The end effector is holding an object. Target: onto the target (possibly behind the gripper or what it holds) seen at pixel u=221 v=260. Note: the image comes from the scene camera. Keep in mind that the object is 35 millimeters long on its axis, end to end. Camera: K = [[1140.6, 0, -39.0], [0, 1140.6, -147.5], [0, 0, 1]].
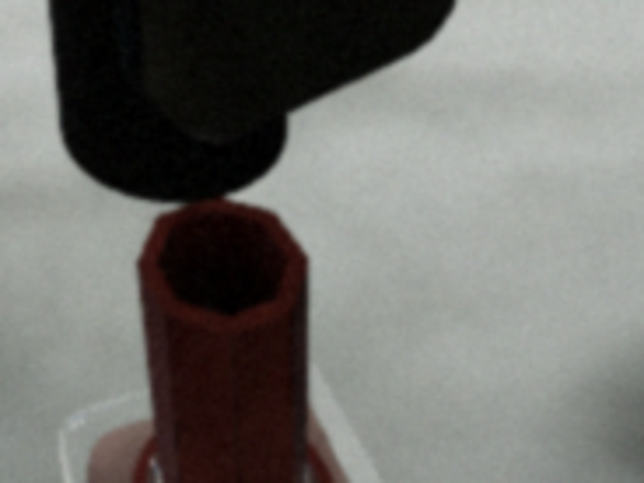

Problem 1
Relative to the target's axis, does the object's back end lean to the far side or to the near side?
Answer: far side
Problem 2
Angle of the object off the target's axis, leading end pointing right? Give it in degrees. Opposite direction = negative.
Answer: -2
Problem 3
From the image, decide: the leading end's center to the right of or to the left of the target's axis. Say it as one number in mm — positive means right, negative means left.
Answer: -3
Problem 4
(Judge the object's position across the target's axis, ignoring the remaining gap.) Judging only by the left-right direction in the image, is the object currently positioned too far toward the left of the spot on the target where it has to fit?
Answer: Yes
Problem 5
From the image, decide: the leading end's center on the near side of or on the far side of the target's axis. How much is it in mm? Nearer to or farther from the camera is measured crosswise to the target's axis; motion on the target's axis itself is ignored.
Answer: 5 mm to the far side
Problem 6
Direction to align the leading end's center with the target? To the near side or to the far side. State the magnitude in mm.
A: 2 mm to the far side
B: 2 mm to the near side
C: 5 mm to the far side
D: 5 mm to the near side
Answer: D
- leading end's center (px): (171, 124)
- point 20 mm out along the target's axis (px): (211, 61)
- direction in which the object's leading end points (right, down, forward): [0.11, 0.88, 0.45]
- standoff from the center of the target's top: 10 mm
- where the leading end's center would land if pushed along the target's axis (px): (178, 213)
